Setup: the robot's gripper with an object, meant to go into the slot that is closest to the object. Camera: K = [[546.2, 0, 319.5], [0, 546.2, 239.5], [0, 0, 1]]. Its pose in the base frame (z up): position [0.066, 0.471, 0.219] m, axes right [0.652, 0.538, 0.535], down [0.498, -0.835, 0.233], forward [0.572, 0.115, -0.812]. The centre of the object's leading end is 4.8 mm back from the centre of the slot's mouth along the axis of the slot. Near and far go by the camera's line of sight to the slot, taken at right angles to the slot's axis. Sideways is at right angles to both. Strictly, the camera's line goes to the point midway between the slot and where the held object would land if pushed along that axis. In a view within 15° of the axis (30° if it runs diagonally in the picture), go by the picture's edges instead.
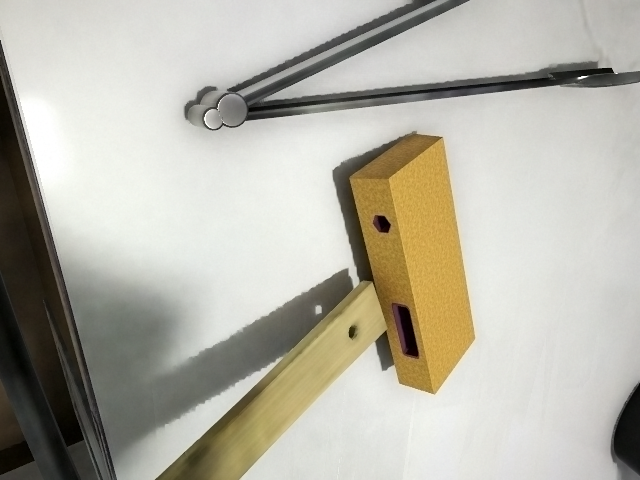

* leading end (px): (376, 304)
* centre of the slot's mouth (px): (405, 331)
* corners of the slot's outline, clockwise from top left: (392, 304), (408, 307), (419, 357), (403, 353)
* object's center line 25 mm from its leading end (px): (341, 338)
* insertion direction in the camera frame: [0.61, -0.47, 0.64]
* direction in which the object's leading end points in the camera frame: [0.62, -0.48, 0.62]
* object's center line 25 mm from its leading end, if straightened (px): (342, 338)
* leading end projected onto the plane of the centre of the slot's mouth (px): (382, 298)
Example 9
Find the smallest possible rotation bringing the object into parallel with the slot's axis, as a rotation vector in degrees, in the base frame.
[-1, 0, -1]
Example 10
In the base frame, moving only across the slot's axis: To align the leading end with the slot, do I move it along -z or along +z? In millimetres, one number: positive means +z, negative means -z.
8.3
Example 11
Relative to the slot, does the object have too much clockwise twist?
No.
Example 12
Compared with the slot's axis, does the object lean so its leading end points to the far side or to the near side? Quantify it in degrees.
1° to the near side
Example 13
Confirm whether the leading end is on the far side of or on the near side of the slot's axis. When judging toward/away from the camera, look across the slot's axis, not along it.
near side
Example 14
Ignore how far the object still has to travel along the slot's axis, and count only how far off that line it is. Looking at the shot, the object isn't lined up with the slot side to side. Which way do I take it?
Right
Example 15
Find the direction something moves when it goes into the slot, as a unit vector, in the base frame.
[0.53, 0.79, -0.31]
